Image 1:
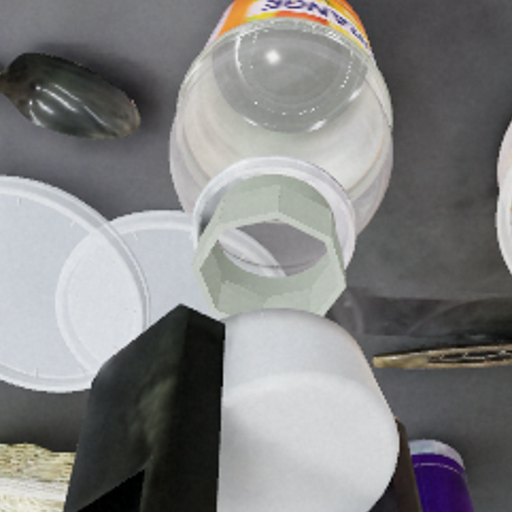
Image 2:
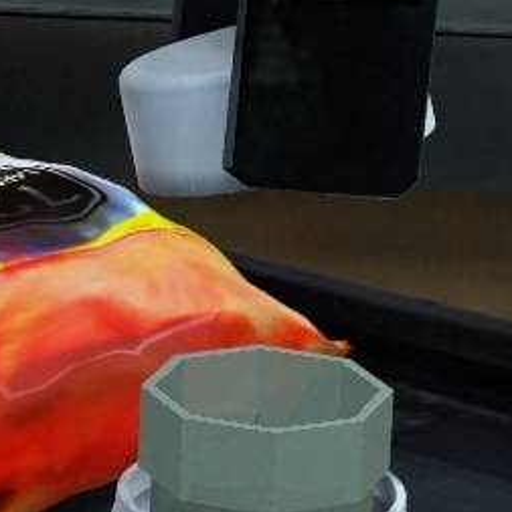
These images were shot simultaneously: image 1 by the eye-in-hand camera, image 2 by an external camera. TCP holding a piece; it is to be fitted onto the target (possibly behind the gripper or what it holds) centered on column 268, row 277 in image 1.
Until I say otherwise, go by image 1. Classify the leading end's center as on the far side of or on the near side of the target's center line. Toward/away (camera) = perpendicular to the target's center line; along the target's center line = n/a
far side
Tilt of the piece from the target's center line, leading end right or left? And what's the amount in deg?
left, 16 degrees
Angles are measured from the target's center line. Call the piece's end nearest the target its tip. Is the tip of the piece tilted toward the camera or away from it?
away
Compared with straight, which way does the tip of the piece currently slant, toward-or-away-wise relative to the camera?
Away from the camera
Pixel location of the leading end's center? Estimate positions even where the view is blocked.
[257, 402]
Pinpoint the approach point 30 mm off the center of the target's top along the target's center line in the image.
[257, 406]
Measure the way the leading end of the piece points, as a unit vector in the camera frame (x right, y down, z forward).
[-0.24, -0.40, 0.89]
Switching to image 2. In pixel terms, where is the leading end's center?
[287, 156]
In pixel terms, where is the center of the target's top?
[268, 387]
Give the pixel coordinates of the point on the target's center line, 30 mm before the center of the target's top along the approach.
[279, 140]
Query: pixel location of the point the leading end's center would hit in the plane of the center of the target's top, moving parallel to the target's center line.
[277, 383]
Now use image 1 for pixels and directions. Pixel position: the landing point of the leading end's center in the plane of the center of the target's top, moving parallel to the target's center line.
[267, 285]
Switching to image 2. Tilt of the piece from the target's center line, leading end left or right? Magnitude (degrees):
right, 15 degrees
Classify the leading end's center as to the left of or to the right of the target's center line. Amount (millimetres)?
right, 1.1 mm
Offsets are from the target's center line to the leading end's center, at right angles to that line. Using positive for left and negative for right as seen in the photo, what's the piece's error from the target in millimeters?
-1.1 mm
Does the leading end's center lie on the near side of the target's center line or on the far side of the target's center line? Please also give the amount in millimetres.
far side, 1.3 mm
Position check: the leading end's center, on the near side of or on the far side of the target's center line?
far side
